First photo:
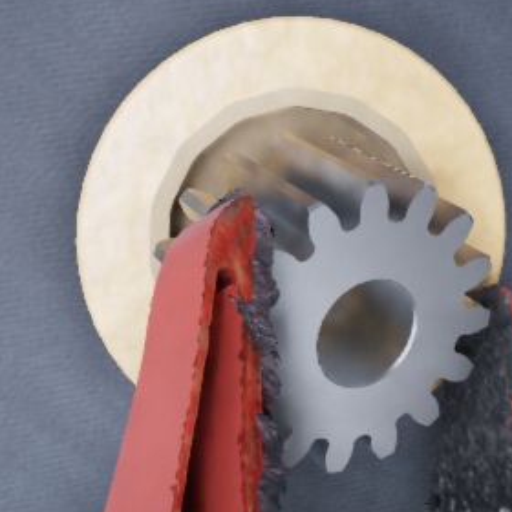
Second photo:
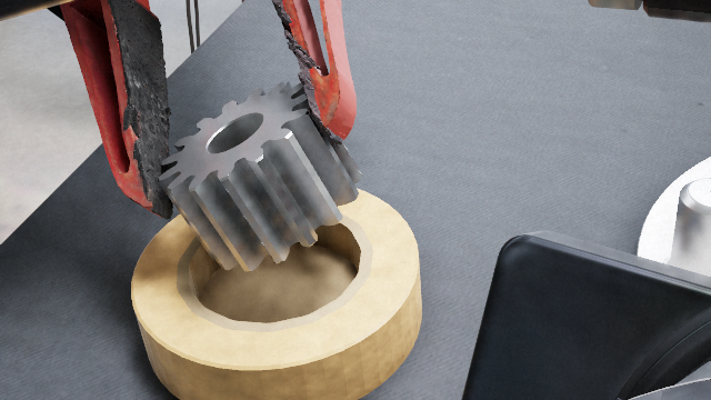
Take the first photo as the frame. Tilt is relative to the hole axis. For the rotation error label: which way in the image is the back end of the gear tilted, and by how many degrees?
Right, 18°
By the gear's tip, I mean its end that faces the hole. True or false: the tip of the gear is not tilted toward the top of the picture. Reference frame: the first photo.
False
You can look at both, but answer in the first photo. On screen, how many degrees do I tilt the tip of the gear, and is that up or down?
13°, down
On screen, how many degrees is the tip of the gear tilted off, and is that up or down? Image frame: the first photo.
13°, up
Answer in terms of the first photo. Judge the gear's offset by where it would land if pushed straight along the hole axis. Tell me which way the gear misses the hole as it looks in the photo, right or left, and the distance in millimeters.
Left, 5.5 millimeters
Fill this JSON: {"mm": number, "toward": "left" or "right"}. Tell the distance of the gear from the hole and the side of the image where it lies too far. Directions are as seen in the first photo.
{"mm": 5.5, "toward": "left"}
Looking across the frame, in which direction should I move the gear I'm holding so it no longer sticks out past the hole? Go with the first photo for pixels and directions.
To the right.
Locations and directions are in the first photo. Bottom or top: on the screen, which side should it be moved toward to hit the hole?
top
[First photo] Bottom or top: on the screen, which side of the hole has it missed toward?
bottom
